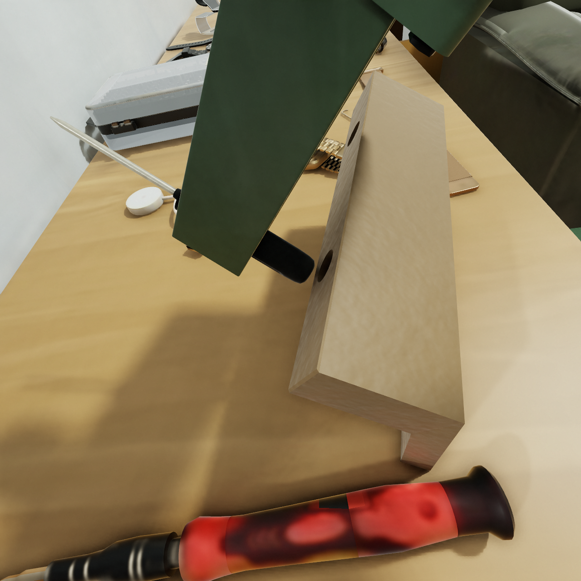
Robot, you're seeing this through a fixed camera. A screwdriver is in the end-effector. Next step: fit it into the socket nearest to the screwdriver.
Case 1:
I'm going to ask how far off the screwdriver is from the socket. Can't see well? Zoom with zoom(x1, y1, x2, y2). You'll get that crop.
zoom(230, 200, 370, 340)
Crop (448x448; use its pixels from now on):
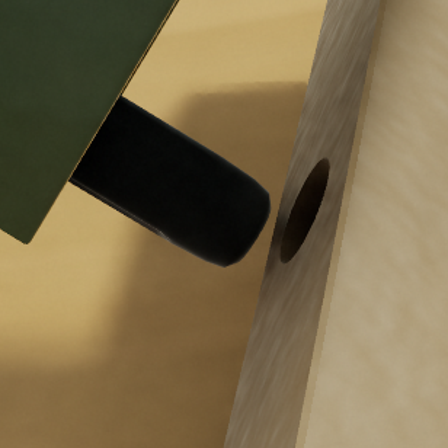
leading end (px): [253, 234]
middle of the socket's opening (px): [304, 210]
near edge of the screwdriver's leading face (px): [260, 237]
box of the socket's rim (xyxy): [280, 157, 329, 263]
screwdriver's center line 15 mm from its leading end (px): [130, 160]
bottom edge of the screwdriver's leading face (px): [230, 273]
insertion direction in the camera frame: [0.92, 0.36, 0.15]
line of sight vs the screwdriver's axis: 81 degrees
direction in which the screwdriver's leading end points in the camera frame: [0.85, 0.51, 0.13]
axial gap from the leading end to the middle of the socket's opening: 2 mm
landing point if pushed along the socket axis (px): [272, 242]

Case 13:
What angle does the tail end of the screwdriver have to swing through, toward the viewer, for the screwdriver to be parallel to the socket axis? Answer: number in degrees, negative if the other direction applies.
2

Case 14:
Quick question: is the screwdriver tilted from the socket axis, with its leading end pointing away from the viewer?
no

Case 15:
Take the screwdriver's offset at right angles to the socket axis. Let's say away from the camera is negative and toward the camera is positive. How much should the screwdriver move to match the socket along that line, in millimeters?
+9 mm

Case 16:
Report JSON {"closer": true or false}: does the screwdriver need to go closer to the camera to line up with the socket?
{"closer": true}

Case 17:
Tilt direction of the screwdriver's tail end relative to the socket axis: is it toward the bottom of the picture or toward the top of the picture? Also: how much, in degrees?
up, 9 degrees

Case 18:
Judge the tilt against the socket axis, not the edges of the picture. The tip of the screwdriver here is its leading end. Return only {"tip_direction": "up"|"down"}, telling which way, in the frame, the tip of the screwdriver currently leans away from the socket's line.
{"tip_direction": "down"}
